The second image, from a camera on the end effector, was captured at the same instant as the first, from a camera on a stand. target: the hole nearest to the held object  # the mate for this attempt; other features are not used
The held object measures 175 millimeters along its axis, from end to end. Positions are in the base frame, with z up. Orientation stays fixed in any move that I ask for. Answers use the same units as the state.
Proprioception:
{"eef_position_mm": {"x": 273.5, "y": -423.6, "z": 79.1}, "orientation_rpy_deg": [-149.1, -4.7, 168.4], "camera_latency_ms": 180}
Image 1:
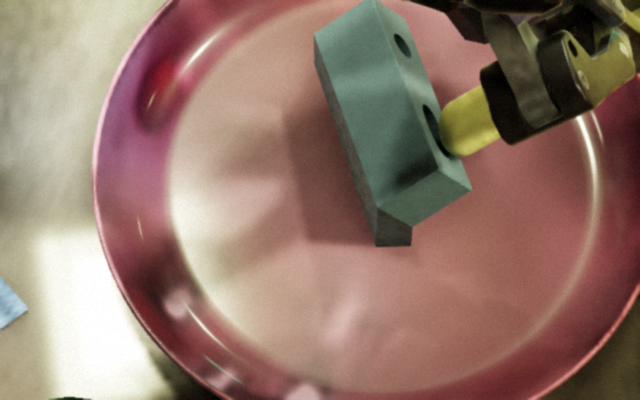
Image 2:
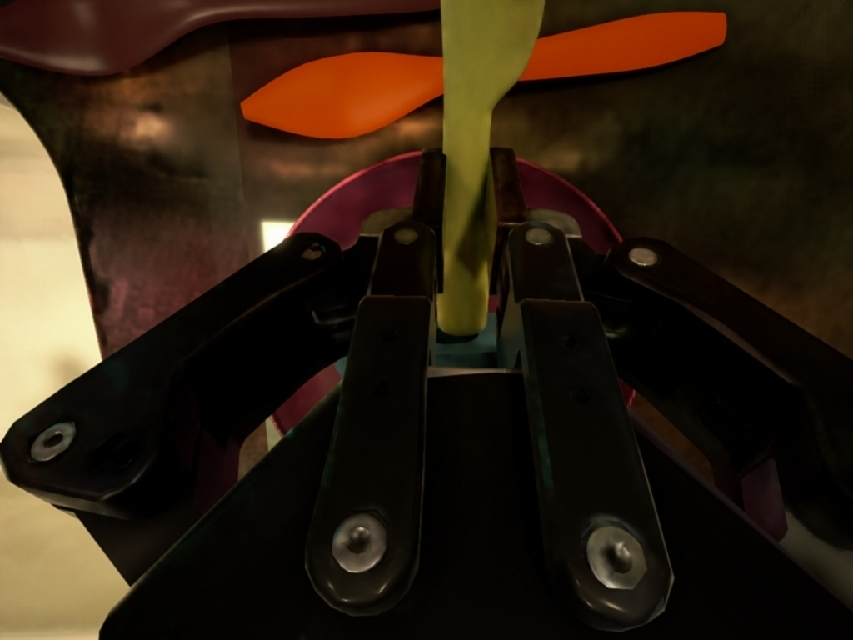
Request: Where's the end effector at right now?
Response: {"x": 273.5, "y": -423.6, "z": 79.1}
